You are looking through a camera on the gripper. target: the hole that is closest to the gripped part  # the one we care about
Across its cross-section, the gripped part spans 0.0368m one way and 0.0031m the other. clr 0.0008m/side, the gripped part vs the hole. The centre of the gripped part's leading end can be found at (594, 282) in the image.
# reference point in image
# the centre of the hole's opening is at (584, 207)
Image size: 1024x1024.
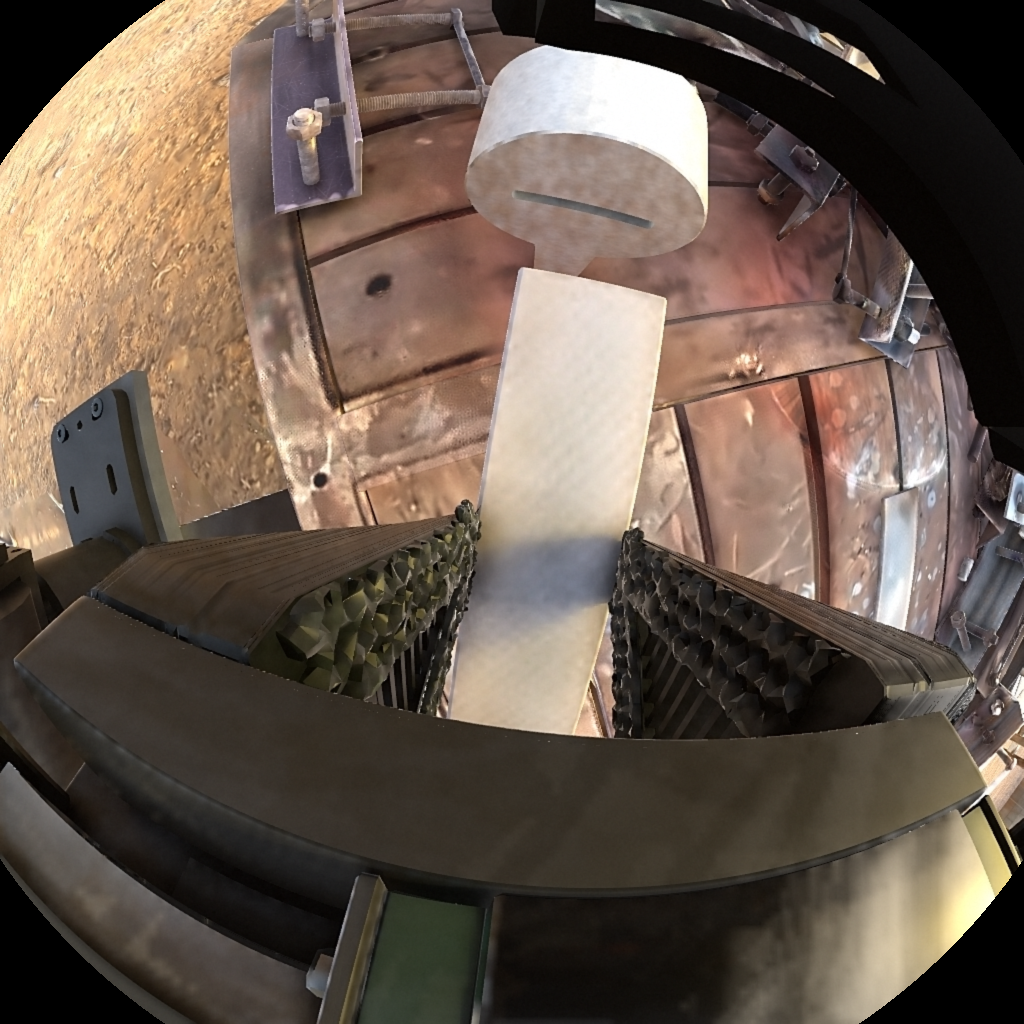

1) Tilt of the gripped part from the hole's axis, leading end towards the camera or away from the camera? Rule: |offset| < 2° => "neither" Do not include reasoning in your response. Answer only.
neither
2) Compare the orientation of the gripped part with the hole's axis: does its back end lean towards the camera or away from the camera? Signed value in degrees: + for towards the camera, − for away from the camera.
+0.6
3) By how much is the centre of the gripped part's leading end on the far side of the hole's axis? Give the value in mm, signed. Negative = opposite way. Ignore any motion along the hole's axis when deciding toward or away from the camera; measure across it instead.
-3.1
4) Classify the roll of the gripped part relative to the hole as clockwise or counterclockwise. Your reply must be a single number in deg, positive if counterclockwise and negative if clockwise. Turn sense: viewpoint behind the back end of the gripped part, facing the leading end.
+4.0
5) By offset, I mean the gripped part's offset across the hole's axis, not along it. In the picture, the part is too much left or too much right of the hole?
Too much right
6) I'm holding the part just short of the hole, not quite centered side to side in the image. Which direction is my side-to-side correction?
Leftward.
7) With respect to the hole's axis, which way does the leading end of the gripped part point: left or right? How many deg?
Right, 0.4°
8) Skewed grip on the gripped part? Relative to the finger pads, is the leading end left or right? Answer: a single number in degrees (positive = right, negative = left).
+1.7
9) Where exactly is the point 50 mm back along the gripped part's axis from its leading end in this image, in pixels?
(560, 483)
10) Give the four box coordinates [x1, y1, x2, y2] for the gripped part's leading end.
[520, 266, 667, 301]
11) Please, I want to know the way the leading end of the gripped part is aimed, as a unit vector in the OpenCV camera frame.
[0.17, -0.97, -0.16]
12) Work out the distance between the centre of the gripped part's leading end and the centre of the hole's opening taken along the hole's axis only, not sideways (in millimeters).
23.2 mm
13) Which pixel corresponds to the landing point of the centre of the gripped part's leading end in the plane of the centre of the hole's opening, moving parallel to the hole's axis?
(605, 205)
